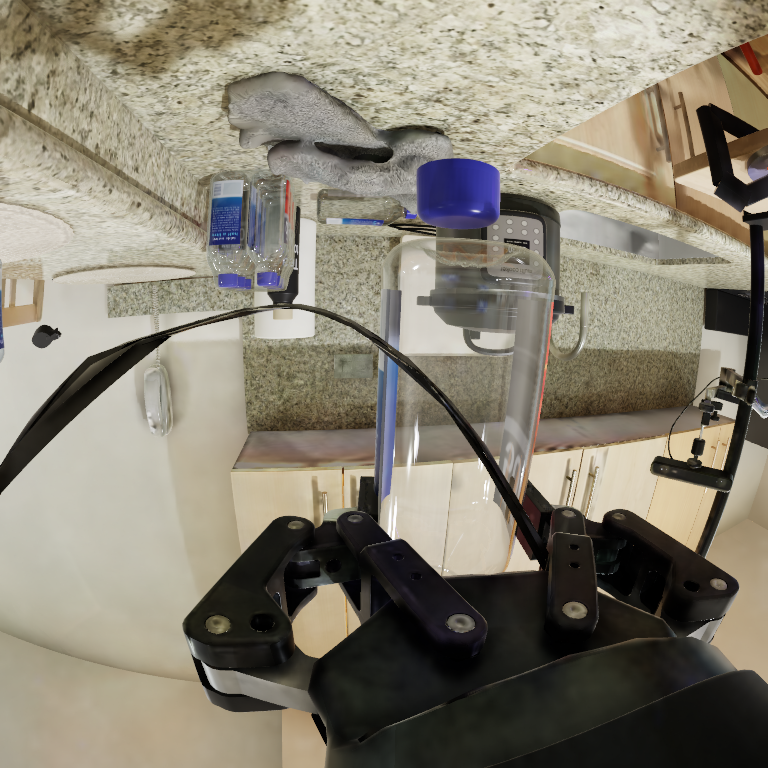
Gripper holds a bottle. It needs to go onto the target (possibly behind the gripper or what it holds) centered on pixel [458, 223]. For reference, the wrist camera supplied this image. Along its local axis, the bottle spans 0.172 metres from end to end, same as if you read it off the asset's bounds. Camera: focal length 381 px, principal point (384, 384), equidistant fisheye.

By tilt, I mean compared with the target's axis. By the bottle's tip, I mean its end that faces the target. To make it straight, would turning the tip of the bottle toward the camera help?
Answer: No

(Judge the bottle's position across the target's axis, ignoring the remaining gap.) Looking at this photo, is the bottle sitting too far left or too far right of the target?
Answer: It's sitting too far right.

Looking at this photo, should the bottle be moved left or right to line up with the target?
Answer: It should be moved left.

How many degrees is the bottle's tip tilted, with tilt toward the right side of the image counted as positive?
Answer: 2°

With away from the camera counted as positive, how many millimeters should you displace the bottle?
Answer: -4.5 mm

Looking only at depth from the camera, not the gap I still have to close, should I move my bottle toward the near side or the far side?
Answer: Toward the near side.
